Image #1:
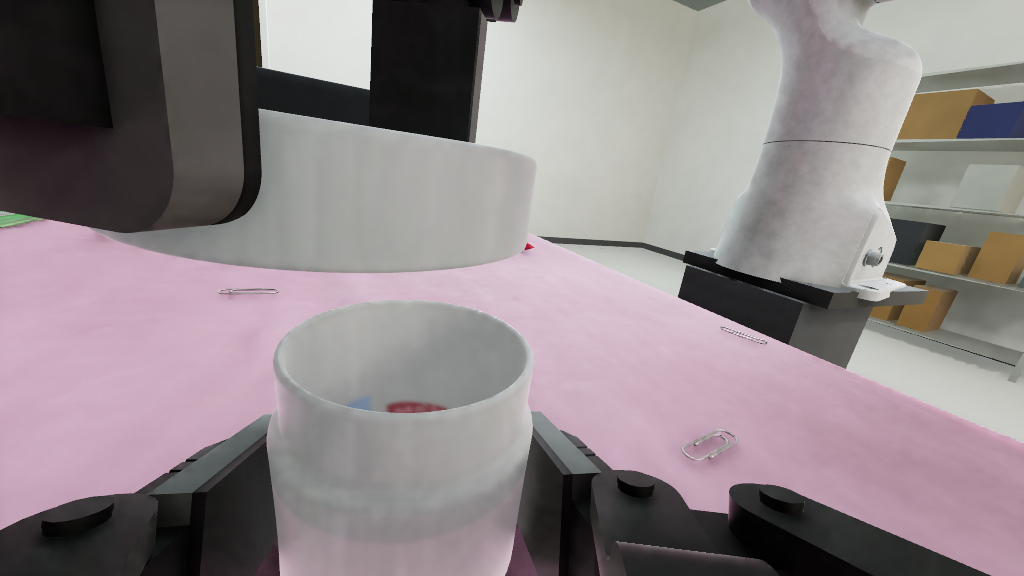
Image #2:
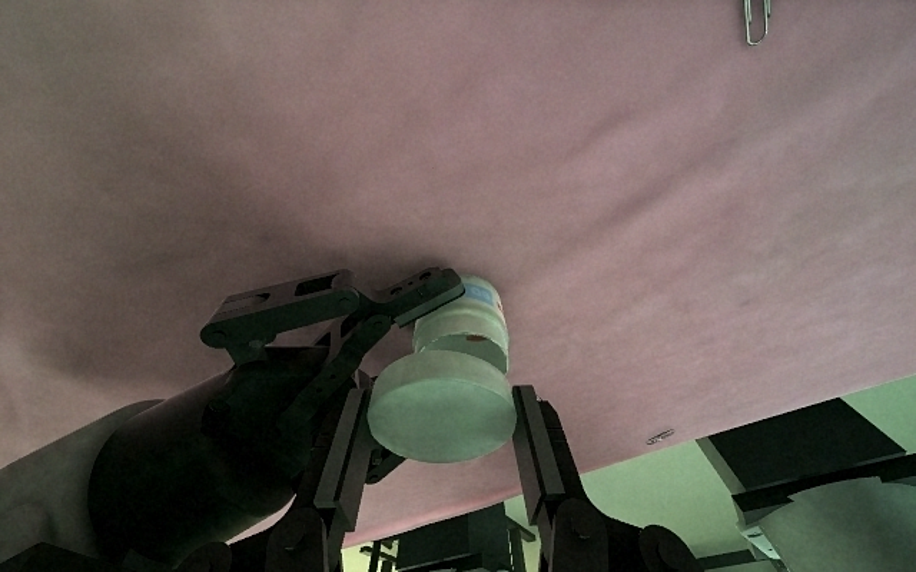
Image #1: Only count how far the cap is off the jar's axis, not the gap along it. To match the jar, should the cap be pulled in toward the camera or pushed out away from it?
Pushed out

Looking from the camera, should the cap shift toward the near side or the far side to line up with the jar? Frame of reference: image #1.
Far side

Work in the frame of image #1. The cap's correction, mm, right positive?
11 mm

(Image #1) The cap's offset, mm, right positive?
-11 mm

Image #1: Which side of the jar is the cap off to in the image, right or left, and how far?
Left, 11 mm
